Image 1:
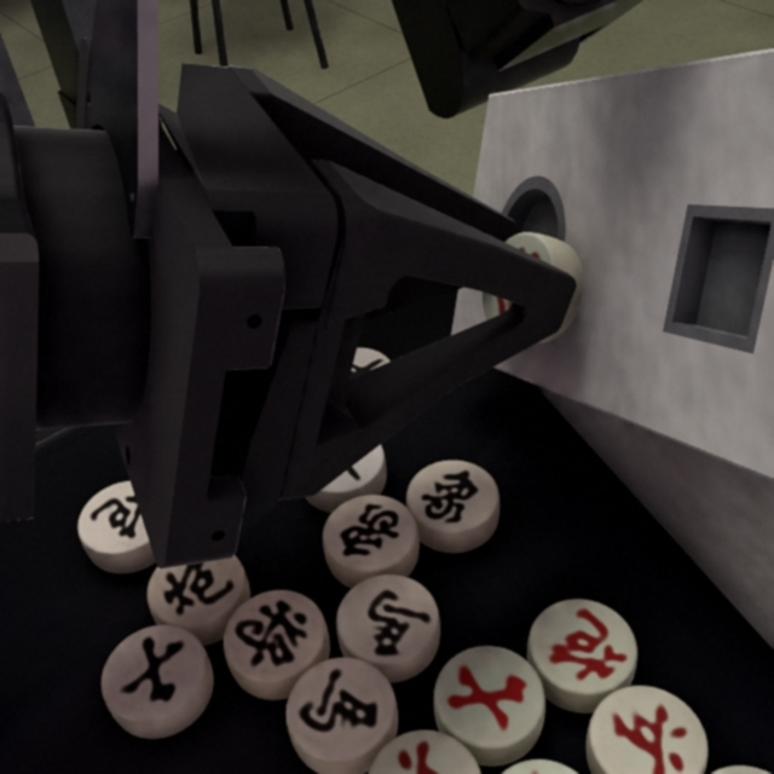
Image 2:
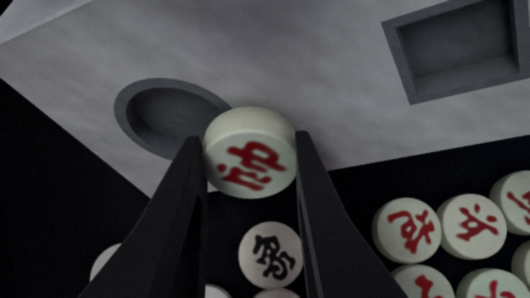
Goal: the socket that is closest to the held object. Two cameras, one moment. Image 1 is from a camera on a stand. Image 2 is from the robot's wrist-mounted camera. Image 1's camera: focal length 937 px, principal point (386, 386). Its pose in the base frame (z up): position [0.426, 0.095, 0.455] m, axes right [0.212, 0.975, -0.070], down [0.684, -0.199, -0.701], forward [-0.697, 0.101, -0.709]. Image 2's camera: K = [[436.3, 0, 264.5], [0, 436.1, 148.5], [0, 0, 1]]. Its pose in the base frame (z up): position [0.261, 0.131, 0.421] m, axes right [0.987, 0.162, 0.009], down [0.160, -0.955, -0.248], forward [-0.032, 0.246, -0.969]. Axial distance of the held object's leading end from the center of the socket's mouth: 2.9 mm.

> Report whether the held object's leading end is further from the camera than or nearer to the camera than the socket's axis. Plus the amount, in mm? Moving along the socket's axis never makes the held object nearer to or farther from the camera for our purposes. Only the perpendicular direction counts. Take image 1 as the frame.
nearer, 19 mm
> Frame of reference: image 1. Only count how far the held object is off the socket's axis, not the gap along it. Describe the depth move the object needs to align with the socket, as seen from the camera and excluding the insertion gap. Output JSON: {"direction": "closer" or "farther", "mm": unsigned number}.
{"direction": "farther", "mm": 19}
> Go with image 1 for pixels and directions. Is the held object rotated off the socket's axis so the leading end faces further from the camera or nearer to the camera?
further
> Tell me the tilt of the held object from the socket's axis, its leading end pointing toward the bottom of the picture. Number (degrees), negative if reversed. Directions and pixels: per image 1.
+5.1
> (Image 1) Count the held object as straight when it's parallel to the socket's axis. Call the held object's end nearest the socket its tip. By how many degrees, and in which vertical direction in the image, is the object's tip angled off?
5.1° down
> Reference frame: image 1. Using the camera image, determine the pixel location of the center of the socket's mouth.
(526, 246)
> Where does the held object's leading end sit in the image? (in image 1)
(546, 292)
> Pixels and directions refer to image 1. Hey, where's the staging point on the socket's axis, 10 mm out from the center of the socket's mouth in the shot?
(493, 242)
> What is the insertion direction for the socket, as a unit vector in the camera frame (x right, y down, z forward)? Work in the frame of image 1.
[0.92, 0.07, 0.38]
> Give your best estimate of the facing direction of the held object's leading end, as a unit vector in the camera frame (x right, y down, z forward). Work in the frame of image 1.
[0.82, 0.12, 0.57]
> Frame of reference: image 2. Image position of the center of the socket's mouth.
(179, 125)
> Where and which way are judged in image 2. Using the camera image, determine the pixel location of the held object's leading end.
(250, 141)
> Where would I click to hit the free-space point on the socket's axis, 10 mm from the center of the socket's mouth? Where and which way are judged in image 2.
(170, 153)
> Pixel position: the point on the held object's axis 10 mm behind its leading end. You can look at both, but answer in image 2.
(250, 166)
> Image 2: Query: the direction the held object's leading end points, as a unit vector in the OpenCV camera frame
[-0.01, -0.68, 0.73]
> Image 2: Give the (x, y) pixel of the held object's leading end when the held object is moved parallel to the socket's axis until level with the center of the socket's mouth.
(252, 134)
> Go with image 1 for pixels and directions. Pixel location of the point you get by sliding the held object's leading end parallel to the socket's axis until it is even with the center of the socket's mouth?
(556, 293)
